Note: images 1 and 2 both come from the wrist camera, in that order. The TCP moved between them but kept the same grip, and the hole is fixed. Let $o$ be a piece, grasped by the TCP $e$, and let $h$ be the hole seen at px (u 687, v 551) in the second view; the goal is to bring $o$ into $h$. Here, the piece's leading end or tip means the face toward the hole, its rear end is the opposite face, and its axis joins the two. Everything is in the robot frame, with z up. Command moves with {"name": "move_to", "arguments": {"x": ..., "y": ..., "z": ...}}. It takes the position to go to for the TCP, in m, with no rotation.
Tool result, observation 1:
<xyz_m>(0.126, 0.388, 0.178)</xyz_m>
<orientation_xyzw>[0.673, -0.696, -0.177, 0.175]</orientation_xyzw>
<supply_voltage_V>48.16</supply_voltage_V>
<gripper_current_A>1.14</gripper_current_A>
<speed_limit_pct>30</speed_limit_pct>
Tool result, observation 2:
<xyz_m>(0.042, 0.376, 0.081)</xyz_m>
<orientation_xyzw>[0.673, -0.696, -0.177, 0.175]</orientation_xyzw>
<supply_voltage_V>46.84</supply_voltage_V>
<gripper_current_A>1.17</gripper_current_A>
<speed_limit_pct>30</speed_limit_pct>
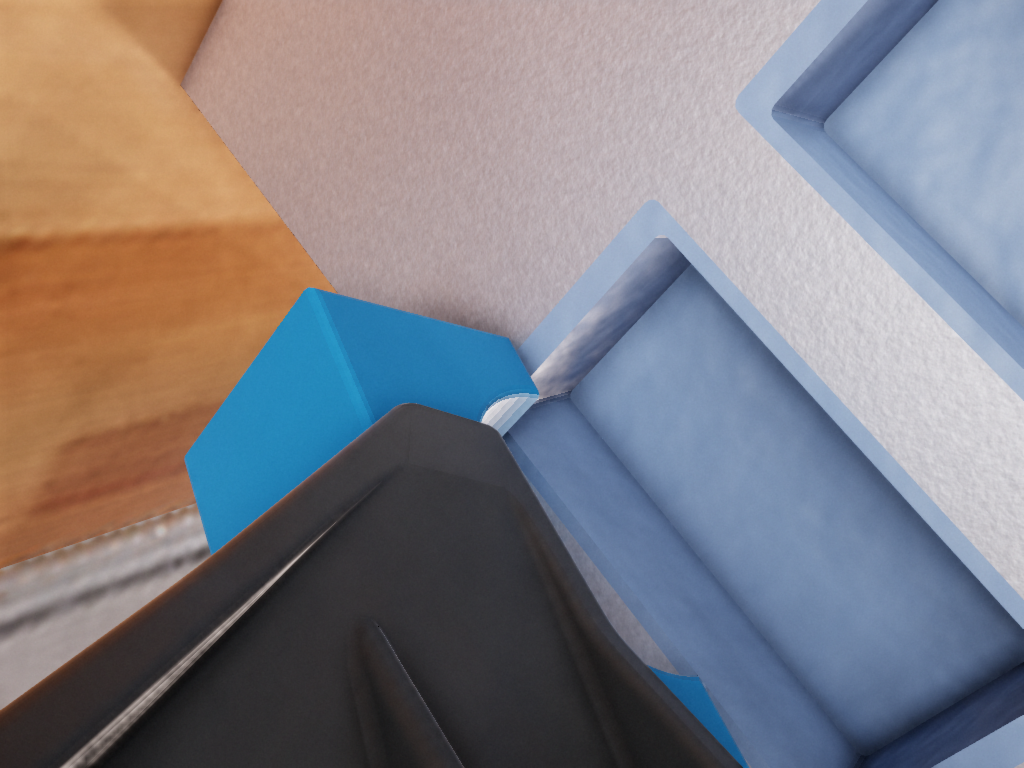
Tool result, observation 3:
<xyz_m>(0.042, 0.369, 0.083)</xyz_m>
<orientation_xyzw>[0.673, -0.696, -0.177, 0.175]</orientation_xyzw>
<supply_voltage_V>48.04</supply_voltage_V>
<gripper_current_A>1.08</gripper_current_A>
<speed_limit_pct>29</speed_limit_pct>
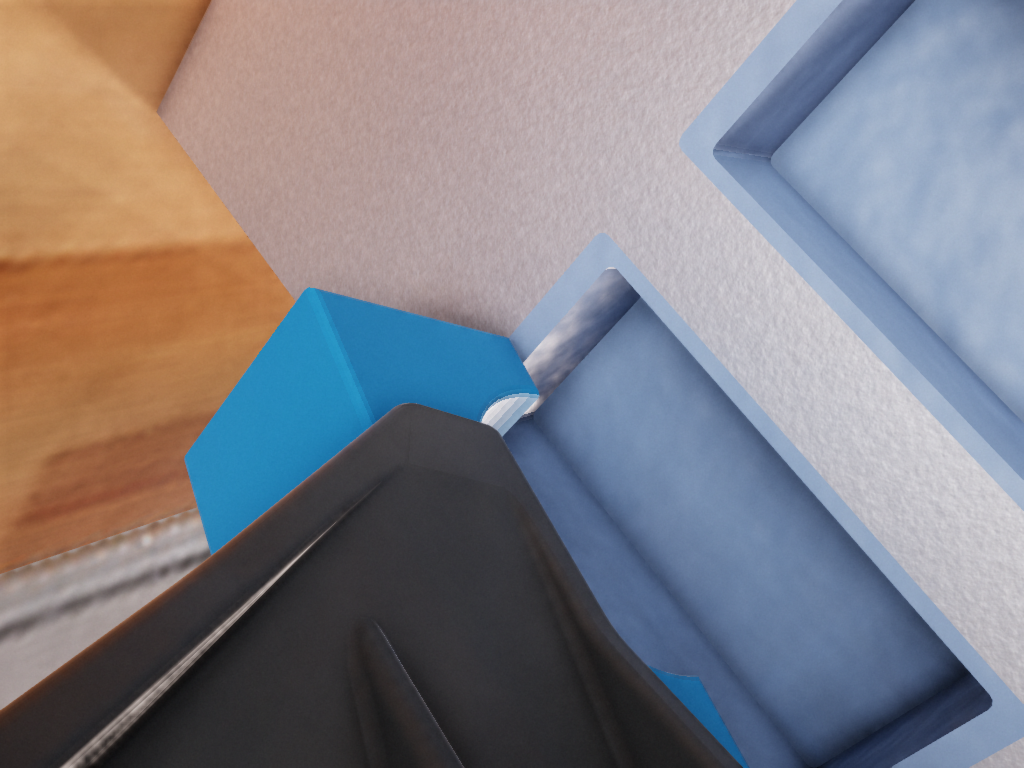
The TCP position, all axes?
(0.042, 0.369, 0.083)
